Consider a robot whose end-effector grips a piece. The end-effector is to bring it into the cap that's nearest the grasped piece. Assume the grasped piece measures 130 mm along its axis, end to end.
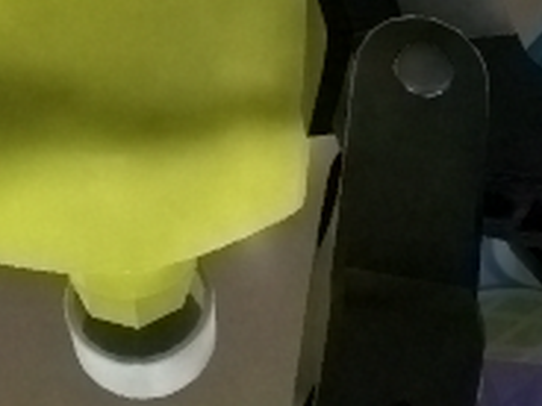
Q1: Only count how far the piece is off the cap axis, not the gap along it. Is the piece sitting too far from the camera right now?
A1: Yes
